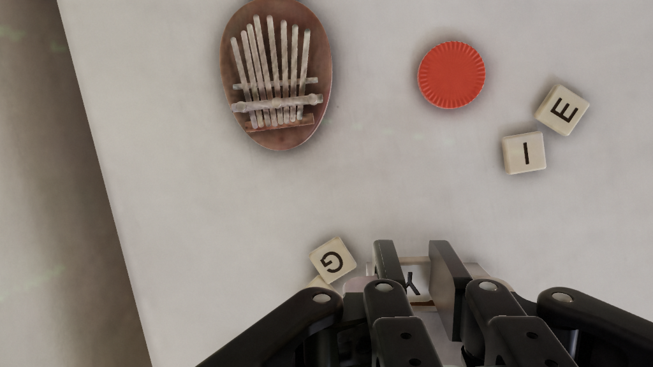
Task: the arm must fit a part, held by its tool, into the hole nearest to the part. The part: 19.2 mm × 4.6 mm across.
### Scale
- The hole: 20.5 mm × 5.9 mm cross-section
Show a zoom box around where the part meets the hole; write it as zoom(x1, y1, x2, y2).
zoom(350, 200, 480, 330)
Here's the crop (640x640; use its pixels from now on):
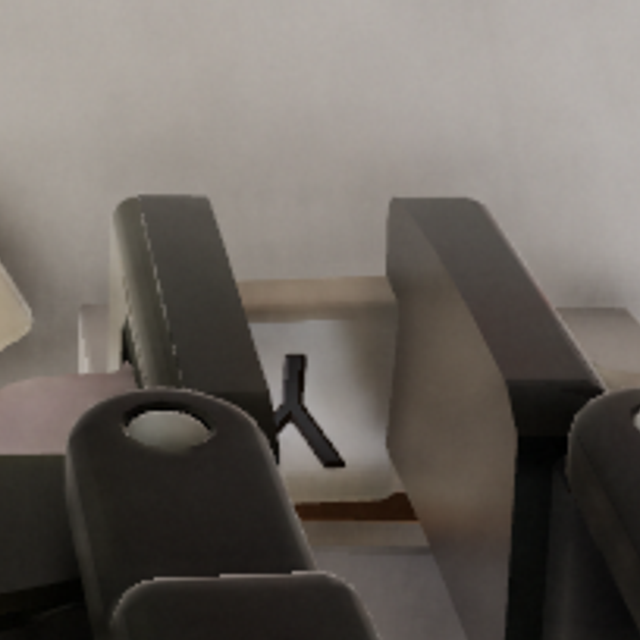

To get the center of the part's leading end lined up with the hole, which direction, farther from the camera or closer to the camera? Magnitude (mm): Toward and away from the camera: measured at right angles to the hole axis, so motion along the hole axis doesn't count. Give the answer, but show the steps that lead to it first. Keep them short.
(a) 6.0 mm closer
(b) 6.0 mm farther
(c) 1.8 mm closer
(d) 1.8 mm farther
Leading end at (275,491), hole at (325,505)
Gap along the axis ≈ 1.6 mm
Pushed straight in, it lands at (275,510)
Its miss has a component of 8.5 px closer to the camera
Scale that way ≈ 4.7 px/mm
Offset = 8.5 / 4.7 = 1.8 mm
Final answer: d

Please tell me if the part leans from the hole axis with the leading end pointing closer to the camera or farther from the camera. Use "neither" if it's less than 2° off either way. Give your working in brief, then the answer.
If it were straight, the part would be seen about 68° from end-on
It's seen about 53° from end-on
Its rear end leans 68 - 53 = 15° closer to the camera, so its leading end points farther from the camera
Final answer: farther

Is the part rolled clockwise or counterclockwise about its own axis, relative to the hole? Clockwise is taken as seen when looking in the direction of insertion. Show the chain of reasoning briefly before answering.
Across its leading end, its midline runs from (160,496) to (391,487)
Matched to the hole, that would run from (158,489) to (393,493)
So it's rolled about 5° counterclockwise
Final answer: counterclockwise

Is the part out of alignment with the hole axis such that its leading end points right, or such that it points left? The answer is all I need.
left

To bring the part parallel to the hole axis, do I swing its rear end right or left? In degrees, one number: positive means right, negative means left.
-3
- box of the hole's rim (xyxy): [197, 490, 458, 521]
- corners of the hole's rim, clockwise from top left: (197,490), (442,493), (458,521), (204,518)
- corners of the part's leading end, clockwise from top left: (155,478), (383,469), (398,505), (164,514)
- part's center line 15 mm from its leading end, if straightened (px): (278,314)
